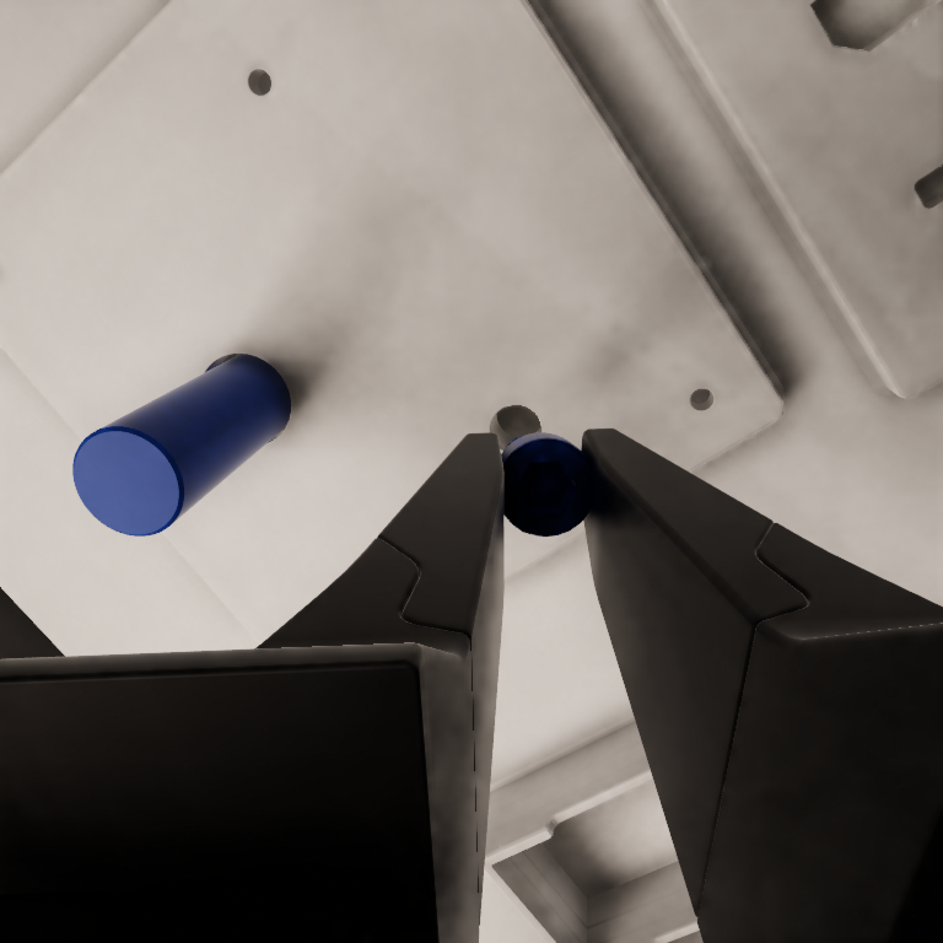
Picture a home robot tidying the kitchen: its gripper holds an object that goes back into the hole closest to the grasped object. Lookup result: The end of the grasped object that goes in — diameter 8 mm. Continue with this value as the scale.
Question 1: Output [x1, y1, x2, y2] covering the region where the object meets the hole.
[380, 340, 630, 590]
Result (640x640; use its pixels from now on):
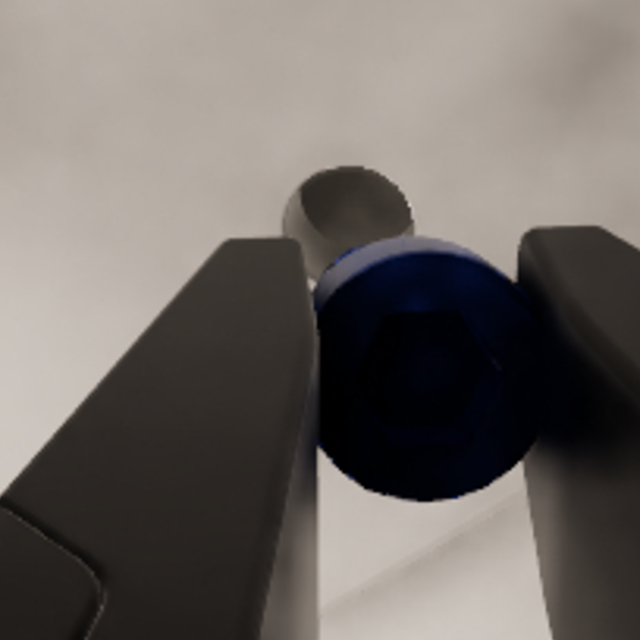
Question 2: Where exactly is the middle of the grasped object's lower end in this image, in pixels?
[376, 307]
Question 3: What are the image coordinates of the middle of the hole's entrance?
[348, 229]
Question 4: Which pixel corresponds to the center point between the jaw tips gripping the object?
[385, 327]
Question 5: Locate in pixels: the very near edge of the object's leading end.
[391, 243]
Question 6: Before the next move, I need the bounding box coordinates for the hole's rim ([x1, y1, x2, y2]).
[284, 167, 413, 290]
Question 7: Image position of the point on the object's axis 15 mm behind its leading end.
[400, 340]
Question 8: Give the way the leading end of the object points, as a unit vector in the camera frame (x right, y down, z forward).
[-0.02, -0.14, 0.99]
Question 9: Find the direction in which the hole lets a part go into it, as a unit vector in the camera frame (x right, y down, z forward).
[0.14, -0.35, 0.93]
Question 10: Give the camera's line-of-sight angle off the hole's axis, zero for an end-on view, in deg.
18.3
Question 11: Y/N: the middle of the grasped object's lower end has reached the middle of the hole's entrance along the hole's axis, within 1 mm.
No
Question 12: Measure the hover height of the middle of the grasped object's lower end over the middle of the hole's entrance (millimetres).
14
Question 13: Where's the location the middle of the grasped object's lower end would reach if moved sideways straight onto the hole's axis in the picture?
[328, 299]
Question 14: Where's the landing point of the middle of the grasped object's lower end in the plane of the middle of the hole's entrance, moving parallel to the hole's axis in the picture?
[392, 236]
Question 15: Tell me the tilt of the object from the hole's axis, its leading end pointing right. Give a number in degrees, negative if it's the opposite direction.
-6.0
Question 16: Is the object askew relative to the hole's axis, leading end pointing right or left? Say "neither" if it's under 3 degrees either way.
Left
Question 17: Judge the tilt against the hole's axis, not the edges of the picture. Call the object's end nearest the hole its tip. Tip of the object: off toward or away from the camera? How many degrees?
Away, 14.6°
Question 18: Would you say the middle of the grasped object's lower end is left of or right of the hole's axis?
Right
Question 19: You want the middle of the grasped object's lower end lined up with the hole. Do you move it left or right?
Left
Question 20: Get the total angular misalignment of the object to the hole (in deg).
15.8
